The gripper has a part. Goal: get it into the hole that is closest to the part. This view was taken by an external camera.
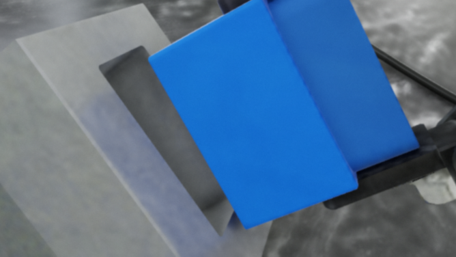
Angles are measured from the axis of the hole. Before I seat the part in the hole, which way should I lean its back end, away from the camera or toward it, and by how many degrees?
Toward the camera, by 4 degrees.
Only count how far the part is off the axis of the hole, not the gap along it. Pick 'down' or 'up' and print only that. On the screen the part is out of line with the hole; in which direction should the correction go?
up
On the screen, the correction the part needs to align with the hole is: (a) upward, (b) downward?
(a) upward
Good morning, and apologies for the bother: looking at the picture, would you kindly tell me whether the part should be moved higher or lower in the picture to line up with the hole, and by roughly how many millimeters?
Higher, by 4.1 mm
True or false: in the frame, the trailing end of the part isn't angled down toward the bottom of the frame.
False
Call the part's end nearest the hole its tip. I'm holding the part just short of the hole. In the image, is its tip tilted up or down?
Up
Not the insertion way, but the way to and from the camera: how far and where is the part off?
7.6 mm too far from the camera
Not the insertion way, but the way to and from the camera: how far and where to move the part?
7.6 mm closer to the camera
